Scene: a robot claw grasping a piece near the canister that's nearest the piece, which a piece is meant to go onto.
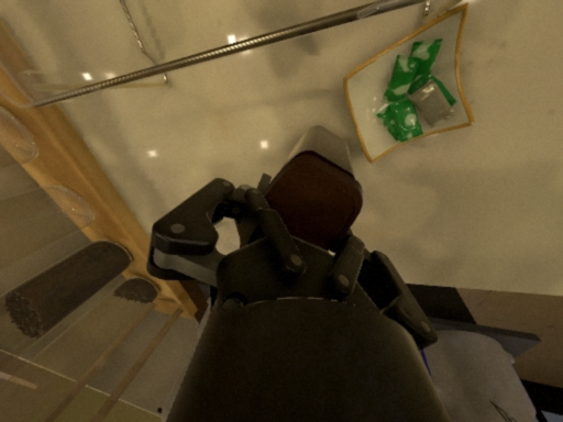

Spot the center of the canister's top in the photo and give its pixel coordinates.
(302, 204)
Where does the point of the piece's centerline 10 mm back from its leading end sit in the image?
(298, 225)
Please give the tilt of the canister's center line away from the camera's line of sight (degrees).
34°
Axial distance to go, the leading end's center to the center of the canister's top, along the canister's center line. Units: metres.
0.018 m
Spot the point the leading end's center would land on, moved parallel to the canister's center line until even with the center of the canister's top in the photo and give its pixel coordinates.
(302, 205)
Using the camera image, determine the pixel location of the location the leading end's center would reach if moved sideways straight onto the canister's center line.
(299, 216)
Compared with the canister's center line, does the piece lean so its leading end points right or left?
left
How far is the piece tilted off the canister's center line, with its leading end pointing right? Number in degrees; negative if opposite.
-6
